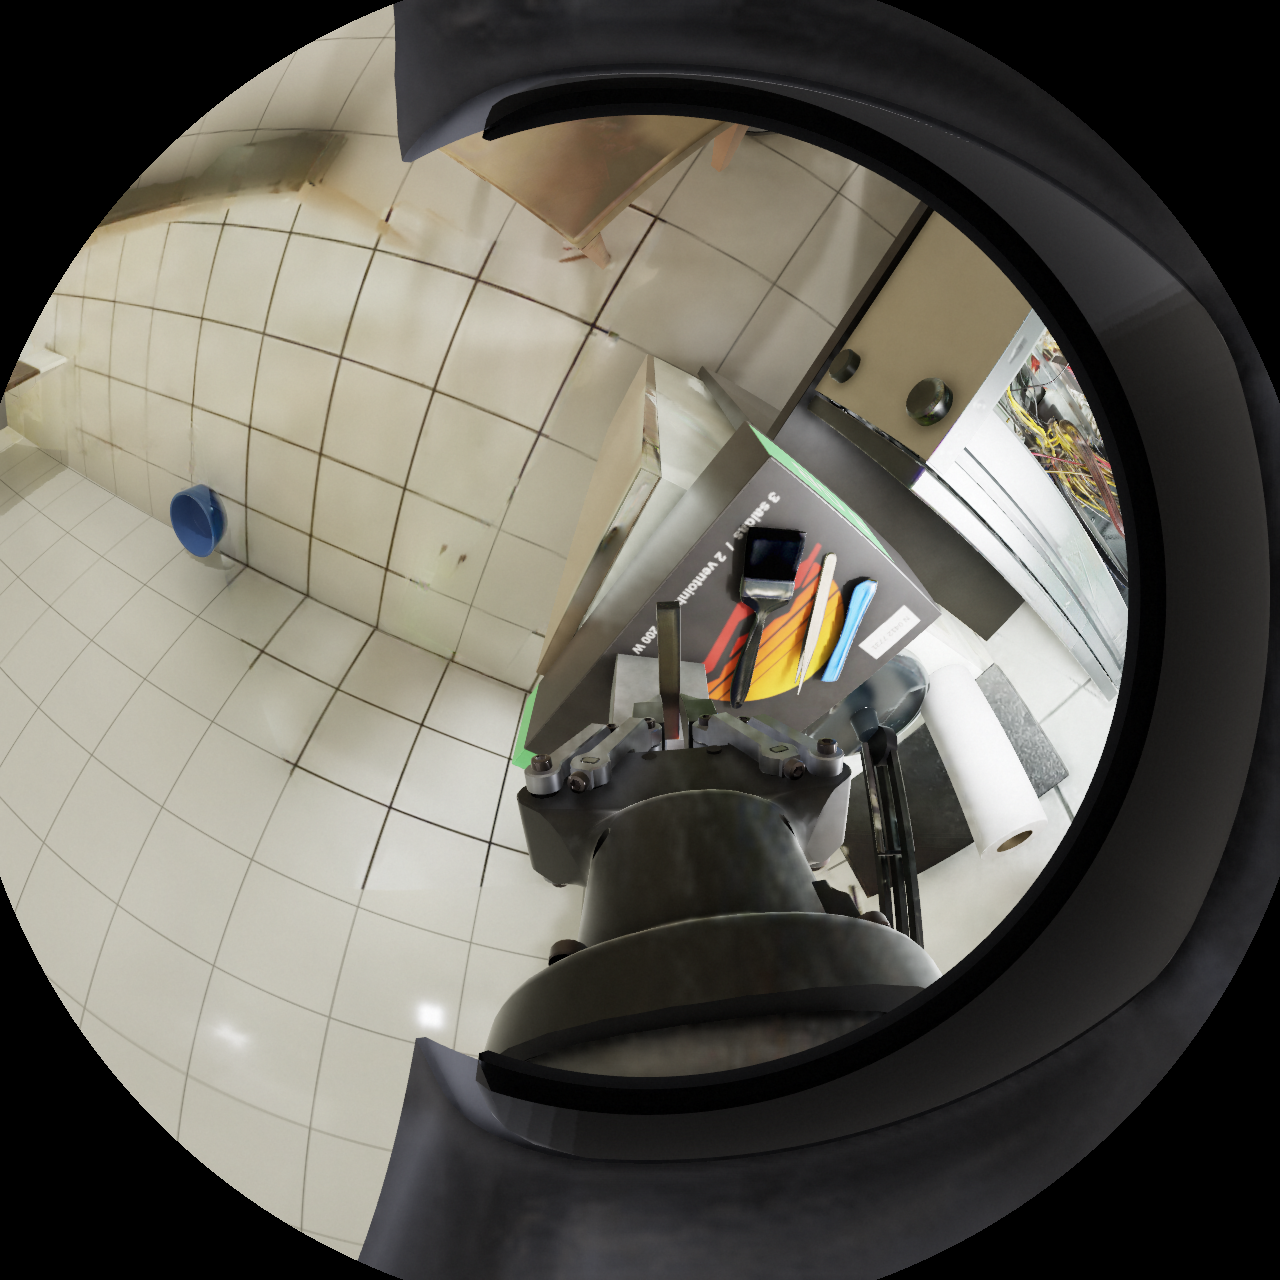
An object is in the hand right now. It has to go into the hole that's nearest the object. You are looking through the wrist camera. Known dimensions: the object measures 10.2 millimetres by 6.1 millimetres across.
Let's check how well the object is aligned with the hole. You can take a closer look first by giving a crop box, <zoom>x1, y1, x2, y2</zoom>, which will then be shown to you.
<zoom>610, 670, 710, 770</zoom>
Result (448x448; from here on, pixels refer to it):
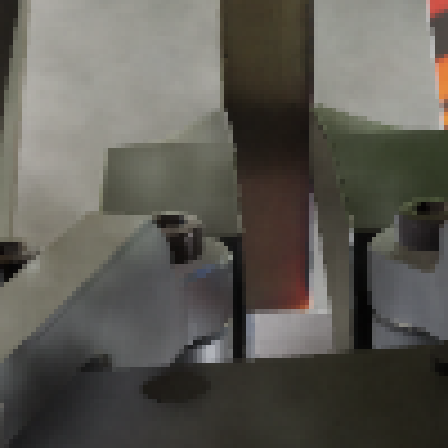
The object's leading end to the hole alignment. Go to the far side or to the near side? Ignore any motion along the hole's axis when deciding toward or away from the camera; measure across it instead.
near side
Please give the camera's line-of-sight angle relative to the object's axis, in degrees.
38 degrees
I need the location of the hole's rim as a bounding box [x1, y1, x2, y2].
[254, 307, 351, 365]
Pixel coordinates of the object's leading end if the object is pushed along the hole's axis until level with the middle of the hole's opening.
(263, 314)
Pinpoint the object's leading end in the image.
(269, 295)
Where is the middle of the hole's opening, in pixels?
(302, 336)
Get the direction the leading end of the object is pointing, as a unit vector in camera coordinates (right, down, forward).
[0.05, 0.77, 0.64]
